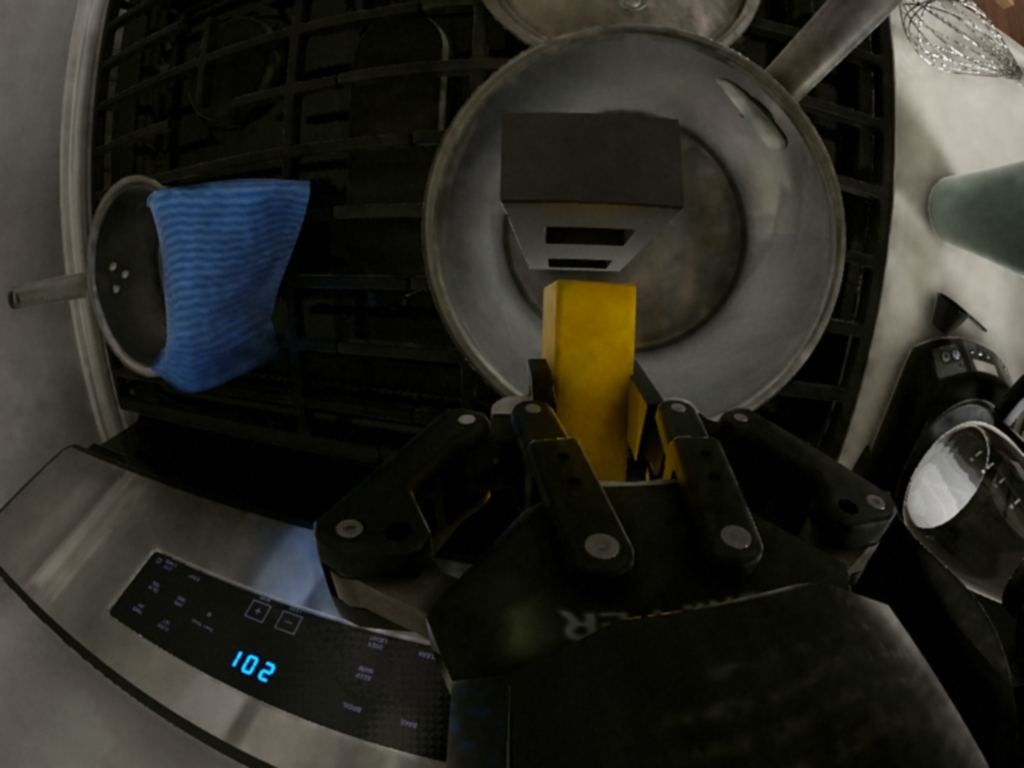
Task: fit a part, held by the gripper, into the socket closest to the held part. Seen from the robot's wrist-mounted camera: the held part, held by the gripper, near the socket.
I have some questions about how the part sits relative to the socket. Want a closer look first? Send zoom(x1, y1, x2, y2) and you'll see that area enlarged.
zoom(450, 130, 760, 440)
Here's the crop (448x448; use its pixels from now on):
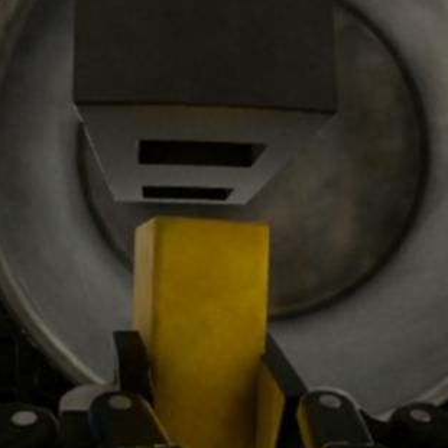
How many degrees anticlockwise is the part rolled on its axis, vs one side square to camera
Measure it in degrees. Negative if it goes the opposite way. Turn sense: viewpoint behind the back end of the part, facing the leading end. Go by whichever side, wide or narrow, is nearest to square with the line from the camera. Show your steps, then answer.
Across its leading end, its midline runs from [143, 221] to [251, 228]
Square to the camera, that would run from [143, 223] to [254, 227]
So it's rolled about 15° clockwise
So: -15
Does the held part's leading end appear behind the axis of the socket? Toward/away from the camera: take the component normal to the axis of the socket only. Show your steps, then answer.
Leading end at [198, 224], socket at [198, 154]
Gap along the axis ≈ 19.8 mm
Pushed straight in, it lands at [199, 148]
Its miss has a component of 6.2 px toward the viewer
Scale that way ≈ 0.82 px/mm
Offset = 6.2 / 0.82 = 7.6 mm
So: No
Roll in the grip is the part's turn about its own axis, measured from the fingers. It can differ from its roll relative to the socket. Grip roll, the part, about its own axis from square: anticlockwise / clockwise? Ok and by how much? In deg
4° clockwise
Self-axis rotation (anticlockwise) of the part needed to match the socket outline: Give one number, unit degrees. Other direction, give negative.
+11
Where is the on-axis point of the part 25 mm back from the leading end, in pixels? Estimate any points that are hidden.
[195, 324]
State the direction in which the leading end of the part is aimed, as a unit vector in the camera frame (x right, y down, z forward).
[0.03, -0.99, -0.10]
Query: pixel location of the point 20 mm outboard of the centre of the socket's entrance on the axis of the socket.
[197, 228]
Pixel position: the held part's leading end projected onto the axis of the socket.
[197, 227]
